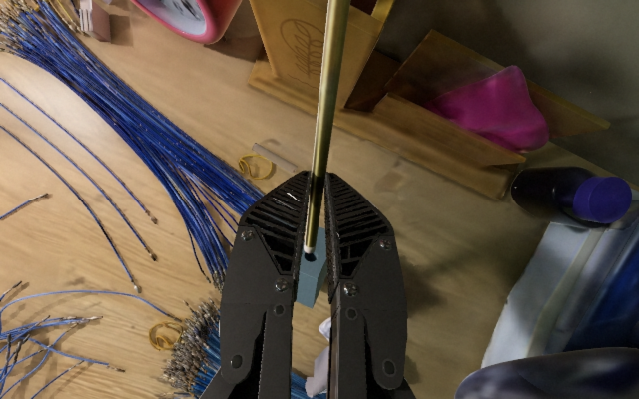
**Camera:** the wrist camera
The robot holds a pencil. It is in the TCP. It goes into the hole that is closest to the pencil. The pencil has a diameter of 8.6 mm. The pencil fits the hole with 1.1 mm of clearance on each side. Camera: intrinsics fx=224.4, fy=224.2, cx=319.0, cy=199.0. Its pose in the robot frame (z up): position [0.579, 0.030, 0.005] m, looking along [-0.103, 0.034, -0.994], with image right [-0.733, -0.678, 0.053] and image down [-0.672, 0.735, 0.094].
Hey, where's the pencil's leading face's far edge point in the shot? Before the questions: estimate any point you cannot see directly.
(309, 245)
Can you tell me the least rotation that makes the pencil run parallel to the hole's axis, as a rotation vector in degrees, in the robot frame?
[-3, -2, 0]
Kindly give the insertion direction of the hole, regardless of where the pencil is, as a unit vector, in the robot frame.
[-0.51, 0.66, -0.55]
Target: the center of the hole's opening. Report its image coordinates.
(310, 256)
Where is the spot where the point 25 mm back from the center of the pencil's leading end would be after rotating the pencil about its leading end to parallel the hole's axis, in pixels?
(312, 226)
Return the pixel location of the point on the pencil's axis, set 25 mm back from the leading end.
(312, 225)
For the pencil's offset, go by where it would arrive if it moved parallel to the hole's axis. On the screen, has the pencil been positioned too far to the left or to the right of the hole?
It has been positioned too far to the left.
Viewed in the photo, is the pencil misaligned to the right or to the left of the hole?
Left
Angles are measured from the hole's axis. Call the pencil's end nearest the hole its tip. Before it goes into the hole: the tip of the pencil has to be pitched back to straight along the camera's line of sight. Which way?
Away from the lens
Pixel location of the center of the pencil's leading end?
(309, 249)
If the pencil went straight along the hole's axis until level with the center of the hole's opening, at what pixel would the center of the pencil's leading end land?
(308, 257)
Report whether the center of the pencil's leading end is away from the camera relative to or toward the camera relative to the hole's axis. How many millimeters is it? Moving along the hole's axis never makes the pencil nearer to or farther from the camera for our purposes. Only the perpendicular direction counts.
Toward, 2 mm
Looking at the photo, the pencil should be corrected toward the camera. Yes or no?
No
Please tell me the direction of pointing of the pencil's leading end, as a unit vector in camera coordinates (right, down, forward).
[-0.11, 0.81, 0.57]
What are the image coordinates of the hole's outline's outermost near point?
(310, 262)
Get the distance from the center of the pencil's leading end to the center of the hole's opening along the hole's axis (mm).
9 mm
